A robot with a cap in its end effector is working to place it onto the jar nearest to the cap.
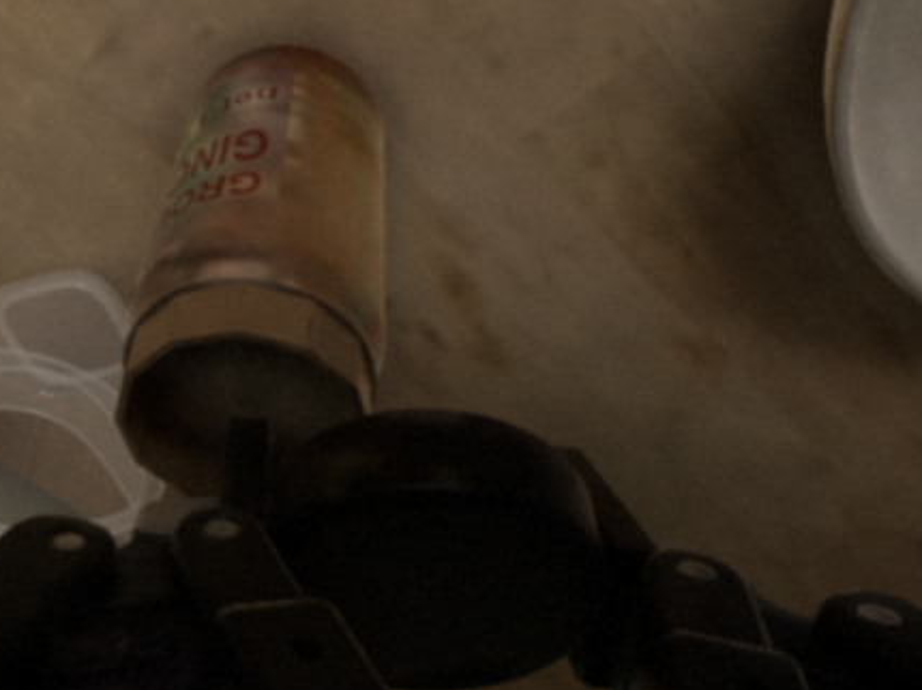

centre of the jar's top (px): [241, 427]
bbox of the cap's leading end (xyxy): [260, 406, 590, 611]
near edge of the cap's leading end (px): [437, 405]
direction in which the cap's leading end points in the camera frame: [0.11, -0.66, 0.75]
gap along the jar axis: 0.0159 m
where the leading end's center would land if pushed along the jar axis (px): [416, 441]
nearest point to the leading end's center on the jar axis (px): [231, 503]
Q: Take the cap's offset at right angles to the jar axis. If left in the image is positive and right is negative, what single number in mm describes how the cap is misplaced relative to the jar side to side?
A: -28.3 mm
